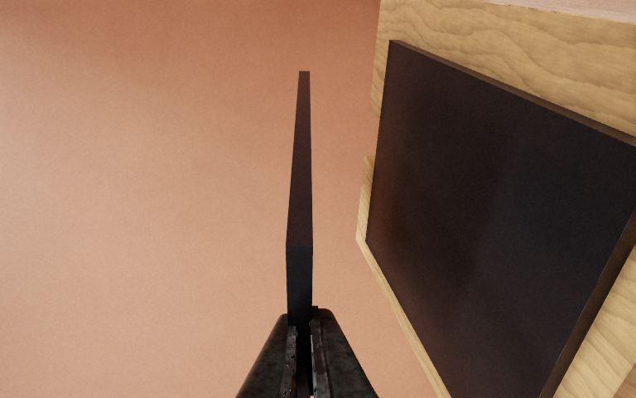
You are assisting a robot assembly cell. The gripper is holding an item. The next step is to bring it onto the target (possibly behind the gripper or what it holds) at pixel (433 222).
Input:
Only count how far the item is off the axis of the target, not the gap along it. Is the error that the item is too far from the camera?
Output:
Yes

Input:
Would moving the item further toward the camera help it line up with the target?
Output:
Yes

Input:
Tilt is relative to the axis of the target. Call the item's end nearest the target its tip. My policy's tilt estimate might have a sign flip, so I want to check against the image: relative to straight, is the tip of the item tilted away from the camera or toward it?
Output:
The tip is tilted toward the camera.

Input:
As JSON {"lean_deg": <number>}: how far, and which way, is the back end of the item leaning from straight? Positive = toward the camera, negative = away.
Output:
{"lean_deg": -10}

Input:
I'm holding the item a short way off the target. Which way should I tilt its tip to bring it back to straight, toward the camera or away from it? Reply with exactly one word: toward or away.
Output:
away

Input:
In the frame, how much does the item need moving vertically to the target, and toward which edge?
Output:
8.5 mm, toward the top edge

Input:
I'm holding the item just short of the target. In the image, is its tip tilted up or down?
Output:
Down

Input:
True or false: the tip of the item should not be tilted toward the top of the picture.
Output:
False

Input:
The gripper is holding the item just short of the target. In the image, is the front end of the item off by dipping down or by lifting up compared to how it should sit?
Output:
down
